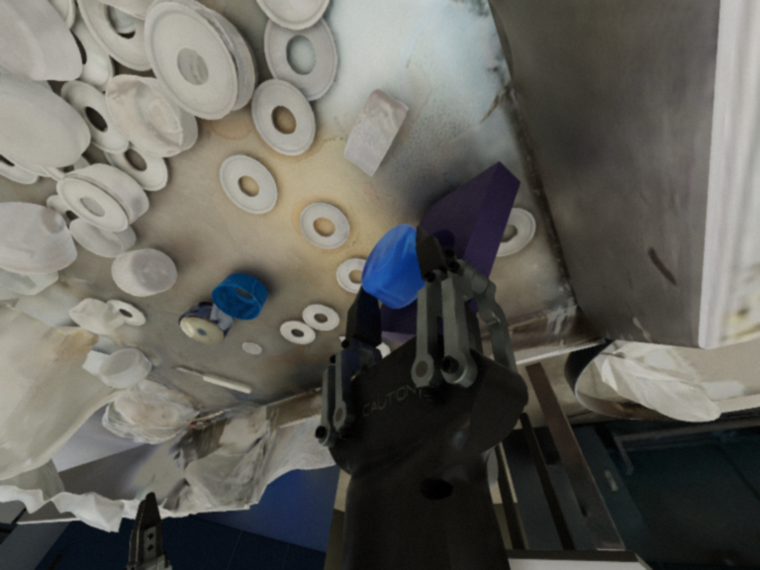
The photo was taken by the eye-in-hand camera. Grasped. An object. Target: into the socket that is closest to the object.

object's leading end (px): (409, 273)
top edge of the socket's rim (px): (447, 229)
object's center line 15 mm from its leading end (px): (394, 263)
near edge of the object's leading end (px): (427, 287)
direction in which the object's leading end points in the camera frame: [0.77, 0.47, 0.44]
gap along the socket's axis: 5.5 mm
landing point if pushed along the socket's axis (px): (414, 277)
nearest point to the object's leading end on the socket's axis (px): (418, 259)
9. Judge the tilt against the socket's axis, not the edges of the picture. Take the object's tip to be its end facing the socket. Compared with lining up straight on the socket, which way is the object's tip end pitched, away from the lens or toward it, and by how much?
Away from the lens, 8°
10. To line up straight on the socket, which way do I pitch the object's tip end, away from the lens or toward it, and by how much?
Toward the lens, 8°
